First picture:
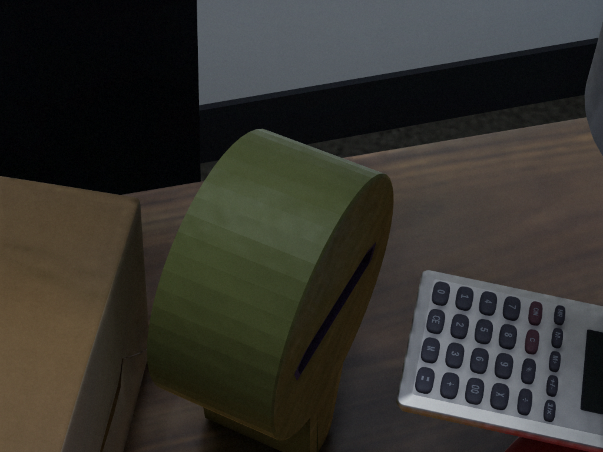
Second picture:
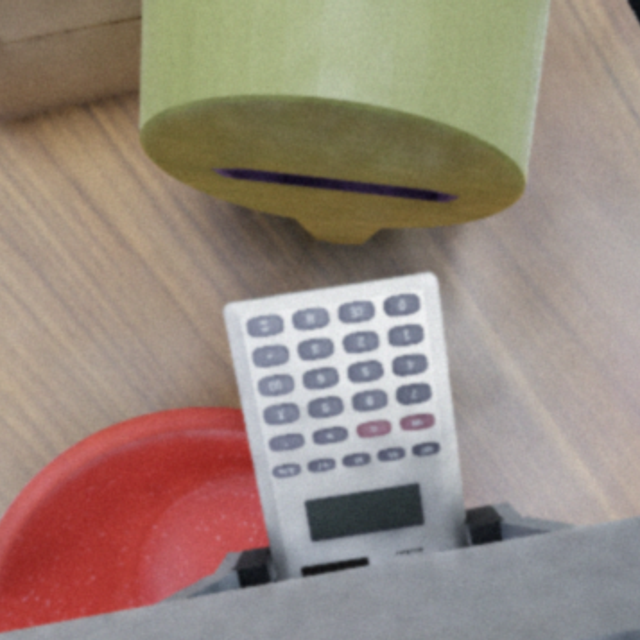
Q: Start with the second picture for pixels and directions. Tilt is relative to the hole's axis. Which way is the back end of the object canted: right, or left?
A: It's canted right.
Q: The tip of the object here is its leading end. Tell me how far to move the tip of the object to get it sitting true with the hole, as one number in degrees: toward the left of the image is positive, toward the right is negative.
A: -14°
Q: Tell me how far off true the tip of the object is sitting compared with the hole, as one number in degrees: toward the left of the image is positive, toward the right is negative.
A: 14°
